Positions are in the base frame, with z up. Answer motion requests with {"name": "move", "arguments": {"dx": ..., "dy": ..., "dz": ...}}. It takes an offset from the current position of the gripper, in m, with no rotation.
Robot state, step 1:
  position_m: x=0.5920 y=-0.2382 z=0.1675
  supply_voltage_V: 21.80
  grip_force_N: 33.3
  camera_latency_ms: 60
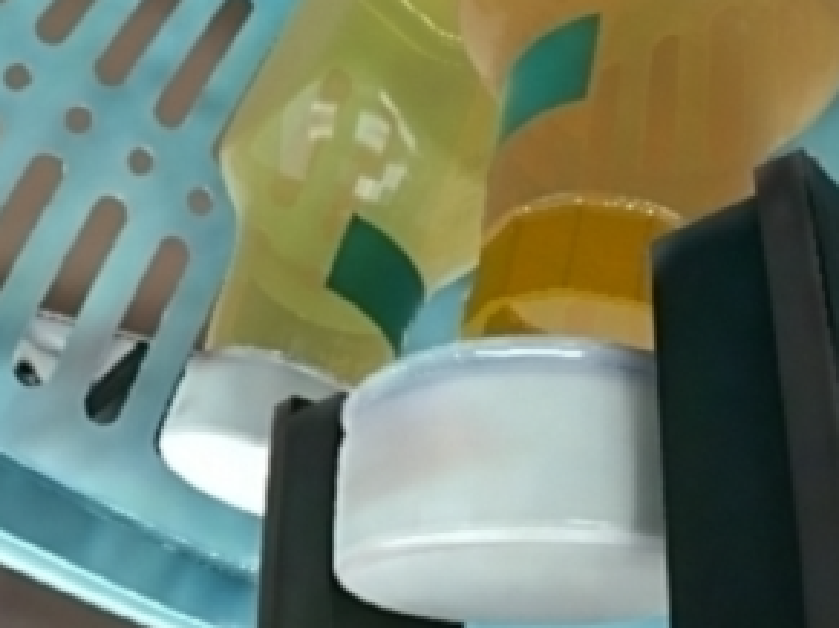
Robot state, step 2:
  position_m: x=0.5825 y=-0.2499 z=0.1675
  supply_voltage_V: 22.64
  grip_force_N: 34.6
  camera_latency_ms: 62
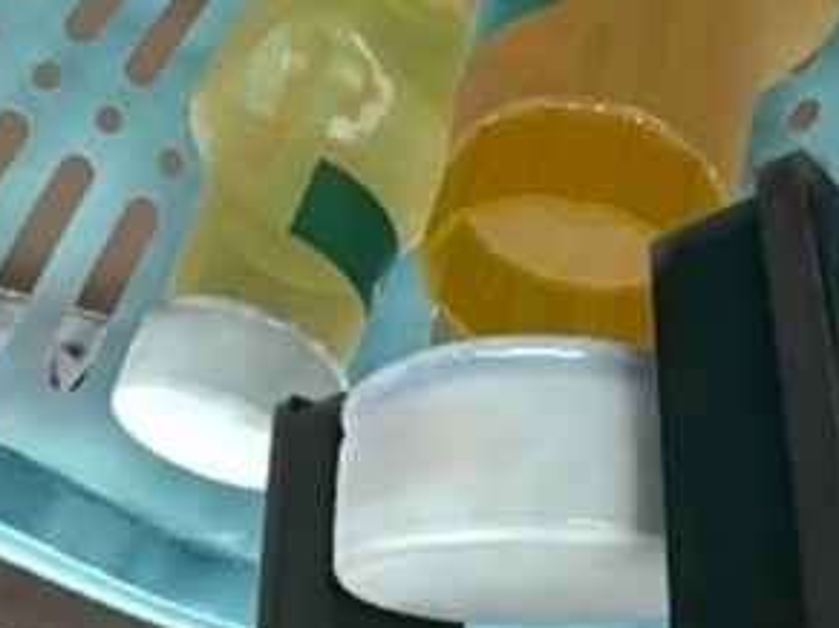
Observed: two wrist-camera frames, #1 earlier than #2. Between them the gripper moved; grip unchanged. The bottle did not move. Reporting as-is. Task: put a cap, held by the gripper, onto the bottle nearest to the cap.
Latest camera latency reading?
62 ms

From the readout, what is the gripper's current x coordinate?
0.5825

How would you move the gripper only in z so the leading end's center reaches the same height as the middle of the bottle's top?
{"name": "move", "arguments": {"dx": 0.0000, "dy": 0.0000, "dz": -0.0163}}

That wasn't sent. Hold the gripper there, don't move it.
{"name": "move", "arguments": {"dx": 0.0000, "dy": 0.0000, "dz": 0.0000}}
